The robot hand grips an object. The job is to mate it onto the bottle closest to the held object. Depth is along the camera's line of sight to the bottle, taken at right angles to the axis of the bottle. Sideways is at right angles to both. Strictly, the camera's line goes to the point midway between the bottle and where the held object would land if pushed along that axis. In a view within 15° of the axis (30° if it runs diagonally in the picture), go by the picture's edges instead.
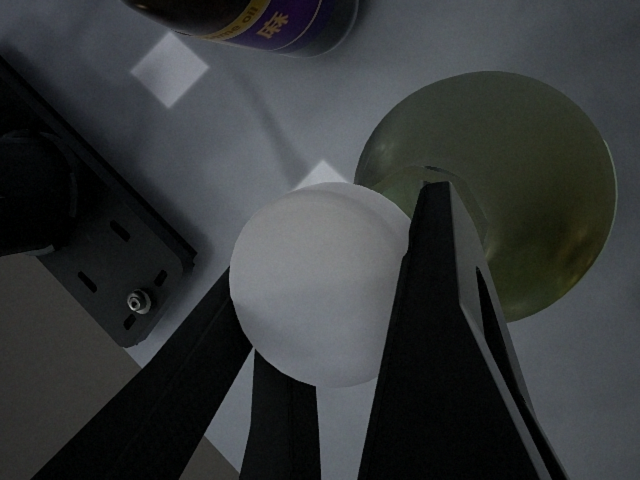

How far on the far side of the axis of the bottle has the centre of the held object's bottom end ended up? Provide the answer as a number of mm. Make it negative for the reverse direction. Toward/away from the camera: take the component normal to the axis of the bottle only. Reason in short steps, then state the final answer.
Leading end at (342, 274), bottle at (412, 235)
Gap along the axis ≈ 20.2 mm
Pushed straight on, it lands at (379, 253)
Its miss has a component of 37.5 px farther from the camera
Scale that way ≈ 4.93 px/mm
Offset = 37.5 / 4.93 = 7.6 mm
Answer: +7.6
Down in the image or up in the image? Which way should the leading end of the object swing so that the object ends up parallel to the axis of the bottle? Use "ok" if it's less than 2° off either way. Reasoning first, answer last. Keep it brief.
Leading end at (342, 274)
10 mm back along its center line: (319, 291)
If it were straight, that would be at (319, 287)
The difference has a component of 3.8 px down in the image
At about 6.56 px/mm, that's 3.8 / 6.56 = 0.6 mm
Its back end leans asin(0.6 / 10) = 3° that way, so its leading end points up in the image
Answer: Down
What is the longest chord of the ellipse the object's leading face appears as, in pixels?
188
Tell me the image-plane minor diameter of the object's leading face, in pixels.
167
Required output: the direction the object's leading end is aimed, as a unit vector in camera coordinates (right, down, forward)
[0.38, -0.21, 0.90]
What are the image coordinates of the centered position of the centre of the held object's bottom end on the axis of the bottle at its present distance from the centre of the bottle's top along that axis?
(380, 254)
